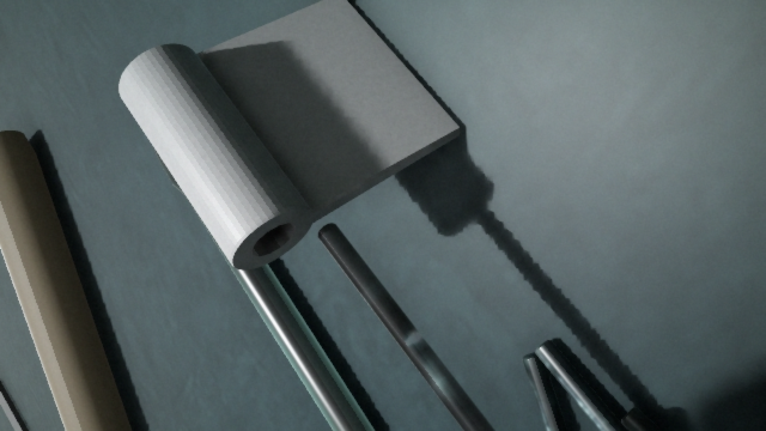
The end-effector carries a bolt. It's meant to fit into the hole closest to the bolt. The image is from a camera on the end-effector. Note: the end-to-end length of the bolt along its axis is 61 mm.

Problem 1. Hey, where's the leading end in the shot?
[325, 228]
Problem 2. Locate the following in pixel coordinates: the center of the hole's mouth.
[274, 240]
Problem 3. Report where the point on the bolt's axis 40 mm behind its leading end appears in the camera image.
[455, 399]
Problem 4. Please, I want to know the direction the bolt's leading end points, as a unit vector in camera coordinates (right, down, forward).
[-0.59, -0.73, 0.33]
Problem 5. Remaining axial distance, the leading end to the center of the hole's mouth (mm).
3.3 mm
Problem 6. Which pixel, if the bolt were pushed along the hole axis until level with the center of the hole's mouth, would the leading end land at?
[316, 216]
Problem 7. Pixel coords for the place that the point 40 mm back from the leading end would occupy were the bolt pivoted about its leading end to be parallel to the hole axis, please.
[452, 401]
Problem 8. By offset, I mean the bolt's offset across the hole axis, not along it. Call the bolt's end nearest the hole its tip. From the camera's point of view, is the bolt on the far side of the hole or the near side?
The far side
